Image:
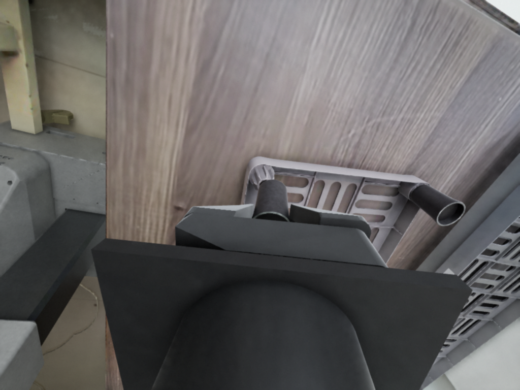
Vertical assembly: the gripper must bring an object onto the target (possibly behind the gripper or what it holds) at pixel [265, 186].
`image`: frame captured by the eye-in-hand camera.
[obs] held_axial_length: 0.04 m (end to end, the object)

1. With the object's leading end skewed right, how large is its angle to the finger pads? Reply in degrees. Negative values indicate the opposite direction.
-0.2
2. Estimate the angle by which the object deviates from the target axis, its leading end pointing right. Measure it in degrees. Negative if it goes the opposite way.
14.8
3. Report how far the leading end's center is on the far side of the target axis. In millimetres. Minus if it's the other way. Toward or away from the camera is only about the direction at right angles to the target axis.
-0.9
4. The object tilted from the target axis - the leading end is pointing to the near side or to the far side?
Near side
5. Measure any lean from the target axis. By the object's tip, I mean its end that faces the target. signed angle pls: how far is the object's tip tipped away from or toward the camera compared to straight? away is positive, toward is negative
-4.2°
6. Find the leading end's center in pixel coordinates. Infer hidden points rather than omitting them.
[272, 190]
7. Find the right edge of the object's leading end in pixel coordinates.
[286, 187]
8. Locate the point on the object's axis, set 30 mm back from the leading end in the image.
[271, 216]
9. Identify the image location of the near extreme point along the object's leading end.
[268, 178]
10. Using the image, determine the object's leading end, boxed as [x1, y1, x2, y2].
[258, 178, 286, 200]
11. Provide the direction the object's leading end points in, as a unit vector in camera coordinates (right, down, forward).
[0.08, -0.63, 0.77]
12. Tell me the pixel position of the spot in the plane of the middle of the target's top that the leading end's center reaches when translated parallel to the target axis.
[270, 183]
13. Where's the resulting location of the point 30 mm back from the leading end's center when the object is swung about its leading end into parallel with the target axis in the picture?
[281, 211]
